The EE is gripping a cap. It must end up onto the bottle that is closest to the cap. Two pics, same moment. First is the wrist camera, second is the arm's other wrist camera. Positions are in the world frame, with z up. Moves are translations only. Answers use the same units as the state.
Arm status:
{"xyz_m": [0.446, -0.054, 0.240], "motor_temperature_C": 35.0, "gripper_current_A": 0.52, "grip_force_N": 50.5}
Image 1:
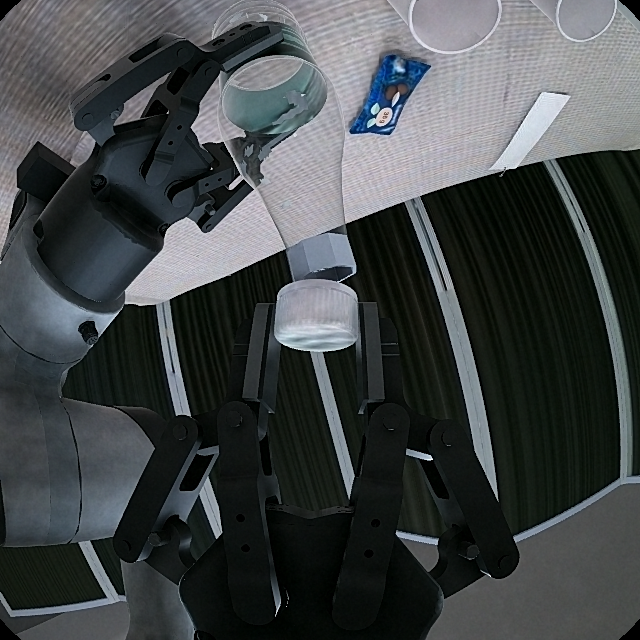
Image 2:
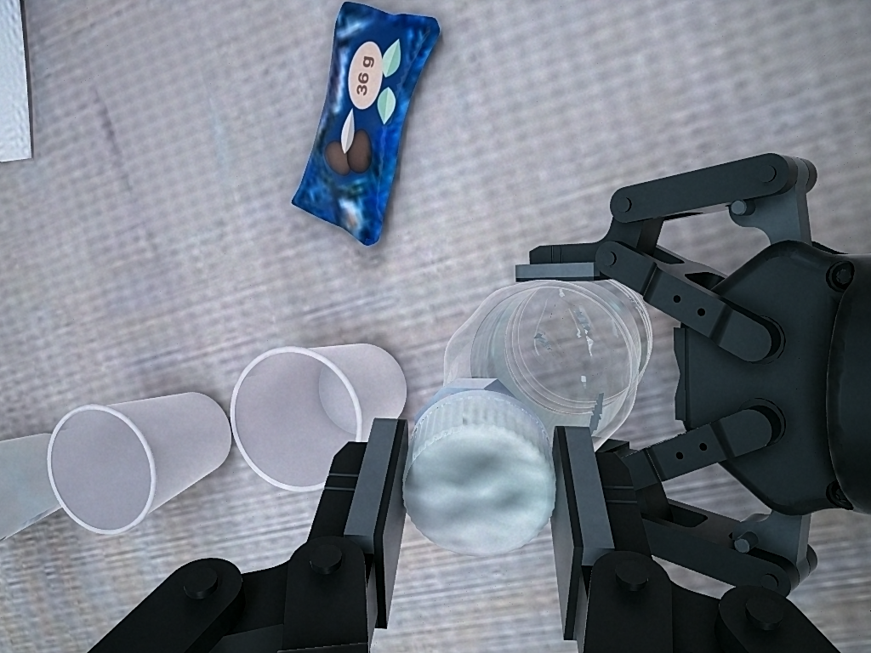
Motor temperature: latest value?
35.0 C
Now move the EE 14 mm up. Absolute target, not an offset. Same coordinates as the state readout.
[0.446, -0.054, 0.254]
